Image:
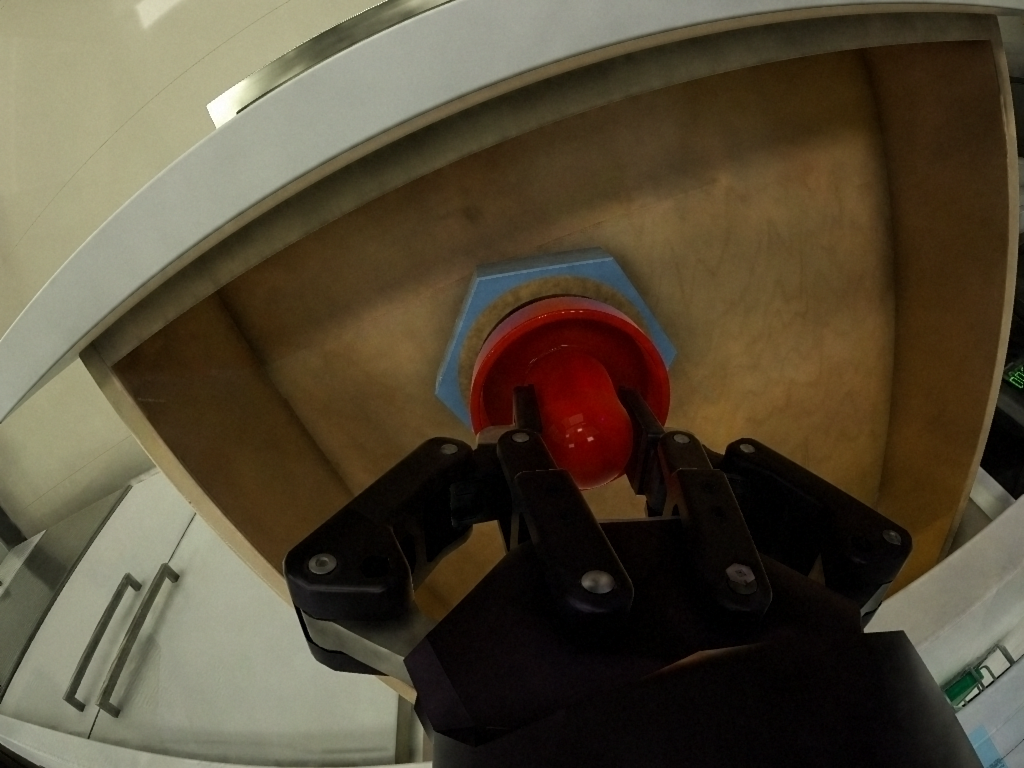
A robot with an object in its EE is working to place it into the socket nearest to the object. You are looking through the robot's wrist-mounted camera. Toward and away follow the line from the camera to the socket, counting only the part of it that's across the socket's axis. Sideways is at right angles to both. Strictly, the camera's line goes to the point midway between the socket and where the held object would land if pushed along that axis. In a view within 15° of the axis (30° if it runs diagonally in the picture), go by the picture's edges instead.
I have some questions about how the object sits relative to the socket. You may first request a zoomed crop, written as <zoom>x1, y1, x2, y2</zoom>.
<zoom>300, 150, 730, 580</zoom>
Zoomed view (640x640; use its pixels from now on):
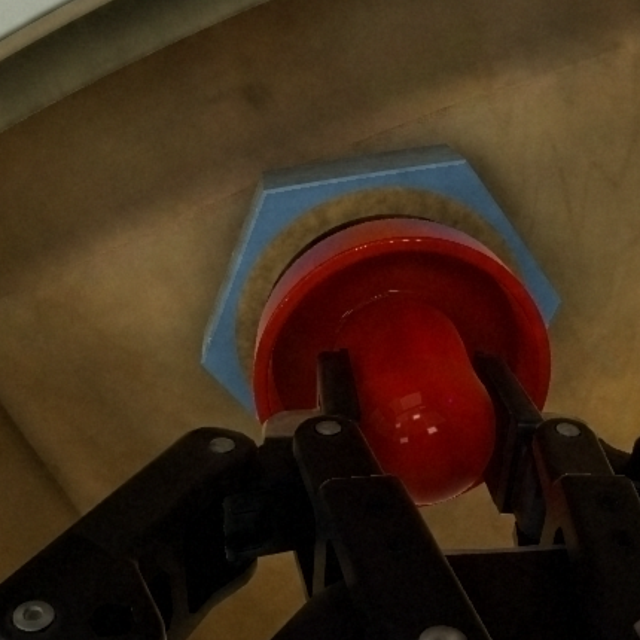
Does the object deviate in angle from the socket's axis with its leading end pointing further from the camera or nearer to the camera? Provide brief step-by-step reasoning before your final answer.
Leading end at (395, 354)
50 mm back along its center line: (428, 451)
If it were straight, that would be at (437, 466)
The difference has a component of 17.2 px nearer to the camera
At about 3.75 px/mm, that's 17.2 / 3.75 = 4.6 mm
Its rear end leans asin(4.6 / 50) = 5° that way, so its leading end points further from the camera
=> Further
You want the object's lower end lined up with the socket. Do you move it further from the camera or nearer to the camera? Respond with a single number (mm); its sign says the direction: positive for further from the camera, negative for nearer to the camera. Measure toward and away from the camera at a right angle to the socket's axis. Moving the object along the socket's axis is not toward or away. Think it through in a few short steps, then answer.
Leading end at (395, 354), socket at (386, 332)
Gap along the axis ≈ 27.5 mm
Pushed straight in, it lands at (379, 311)
Its miss has a component of 22.5 px nearer to the camera
Scale that way ≈ 2.94 px/mm
Offset = 22.5 / 2.94 = 7.7 mm
=> +7.7
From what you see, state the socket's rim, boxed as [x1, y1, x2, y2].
[262, 214, 503, 435]
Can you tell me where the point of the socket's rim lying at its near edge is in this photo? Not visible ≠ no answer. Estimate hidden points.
(343, 223)
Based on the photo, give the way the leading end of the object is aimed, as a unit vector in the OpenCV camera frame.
[-0.03, -0.39, 0.92]
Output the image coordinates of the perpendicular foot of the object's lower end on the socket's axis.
(402, 377)
